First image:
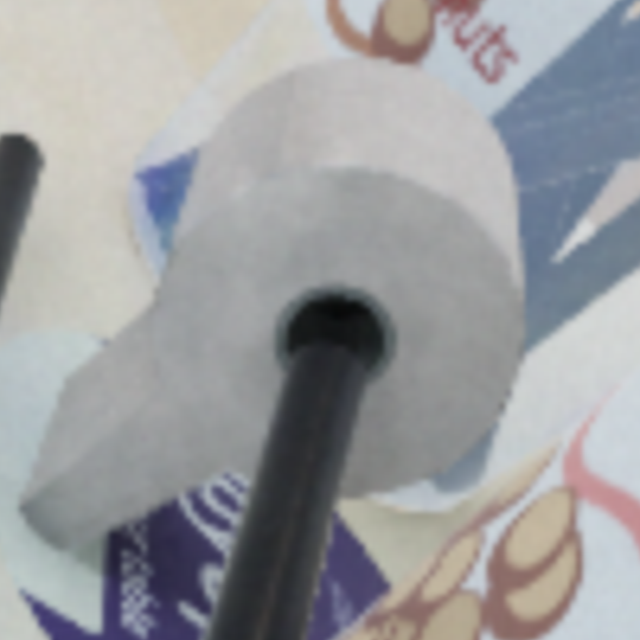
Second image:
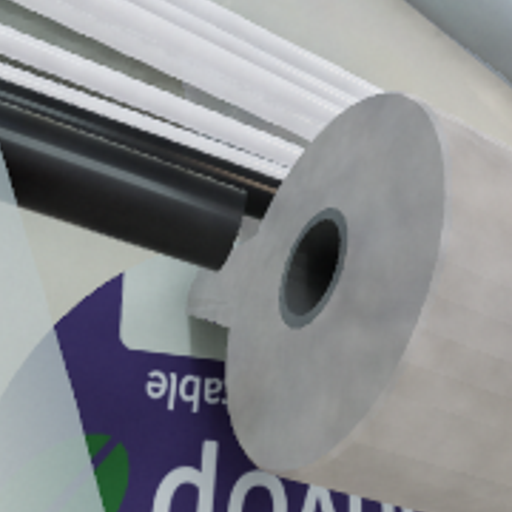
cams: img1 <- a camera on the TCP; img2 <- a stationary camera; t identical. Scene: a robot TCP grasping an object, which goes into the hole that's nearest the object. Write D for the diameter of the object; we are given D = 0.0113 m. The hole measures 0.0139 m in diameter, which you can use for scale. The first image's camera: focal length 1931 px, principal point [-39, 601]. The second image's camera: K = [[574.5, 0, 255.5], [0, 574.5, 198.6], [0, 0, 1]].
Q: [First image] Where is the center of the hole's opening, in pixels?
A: [334, 341]
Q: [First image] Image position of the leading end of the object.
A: [324, 378]
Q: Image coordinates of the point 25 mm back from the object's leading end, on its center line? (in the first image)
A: [298, 477]
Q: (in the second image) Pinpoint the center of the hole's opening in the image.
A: [310, 266]
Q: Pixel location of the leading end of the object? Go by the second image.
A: [229, 231]
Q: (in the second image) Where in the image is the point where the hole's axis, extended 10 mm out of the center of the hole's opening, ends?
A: [246, 241]
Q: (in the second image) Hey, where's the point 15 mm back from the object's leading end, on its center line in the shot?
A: [118, 192]
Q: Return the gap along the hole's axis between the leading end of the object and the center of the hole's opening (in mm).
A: 13
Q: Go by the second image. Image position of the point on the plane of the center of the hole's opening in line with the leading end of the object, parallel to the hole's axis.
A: [310, 262]
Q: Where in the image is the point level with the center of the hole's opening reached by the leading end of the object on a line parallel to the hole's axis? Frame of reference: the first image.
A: [329, 339]
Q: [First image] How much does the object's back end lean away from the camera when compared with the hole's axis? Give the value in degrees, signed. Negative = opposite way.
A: 4
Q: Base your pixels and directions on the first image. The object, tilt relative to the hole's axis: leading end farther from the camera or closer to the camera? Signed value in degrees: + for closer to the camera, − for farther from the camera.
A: 4
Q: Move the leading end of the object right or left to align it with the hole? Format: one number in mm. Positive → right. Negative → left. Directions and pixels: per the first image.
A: 1
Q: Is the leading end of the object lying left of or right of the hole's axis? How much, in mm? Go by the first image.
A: 1 mm left
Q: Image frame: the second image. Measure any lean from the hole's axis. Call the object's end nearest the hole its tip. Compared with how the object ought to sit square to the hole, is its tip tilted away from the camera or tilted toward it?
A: Toward it
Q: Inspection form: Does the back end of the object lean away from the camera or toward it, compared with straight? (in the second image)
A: The back end leans 6° away from the camera.
